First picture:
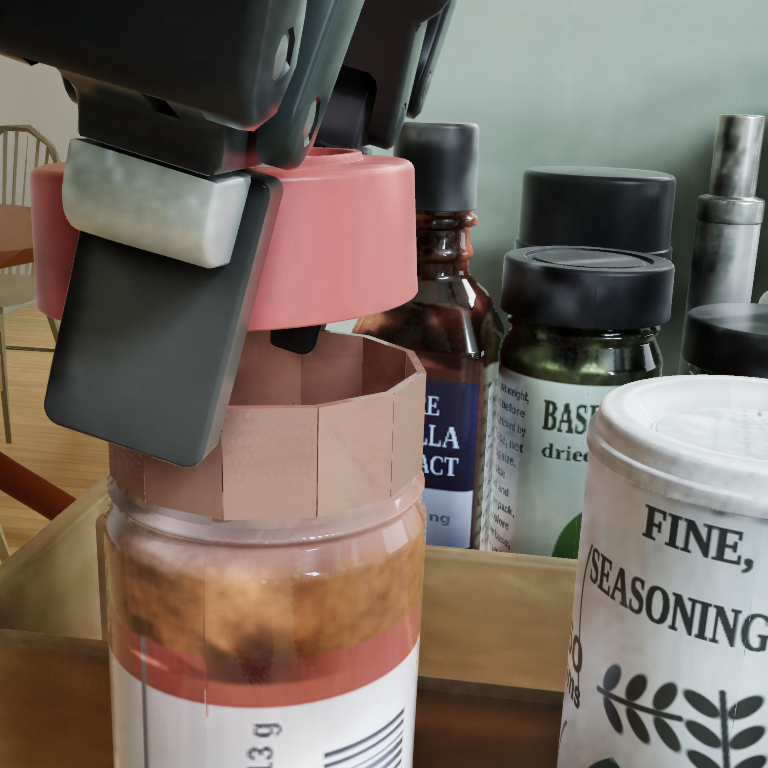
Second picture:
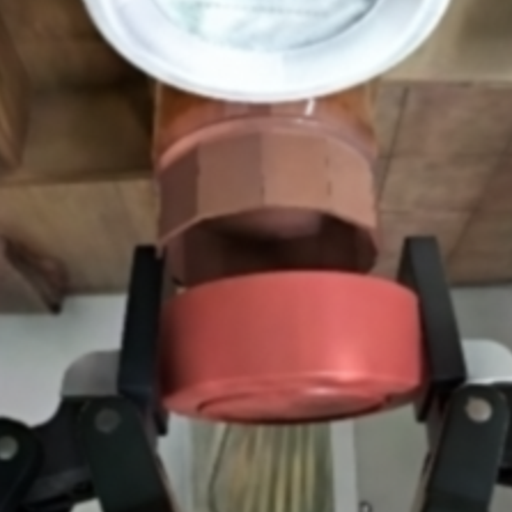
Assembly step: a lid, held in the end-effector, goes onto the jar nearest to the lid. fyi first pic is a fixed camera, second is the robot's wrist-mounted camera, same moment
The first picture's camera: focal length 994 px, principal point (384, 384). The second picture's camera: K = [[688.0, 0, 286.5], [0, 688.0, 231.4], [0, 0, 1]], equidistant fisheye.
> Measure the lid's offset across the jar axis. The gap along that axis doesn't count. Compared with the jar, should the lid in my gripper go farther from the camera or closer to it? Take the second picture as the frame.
It should go closer to the camera.
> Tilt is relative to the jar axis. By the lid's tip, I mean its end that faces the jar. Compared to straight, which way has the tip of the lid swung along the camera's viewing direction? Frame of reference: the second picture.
Toward the camera
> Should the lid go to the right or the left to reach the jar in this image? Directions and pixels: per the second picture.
The left
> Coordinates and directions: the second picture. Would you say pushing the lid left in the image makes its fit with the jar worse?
No
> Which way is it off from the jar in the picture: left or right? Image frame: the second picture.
Right
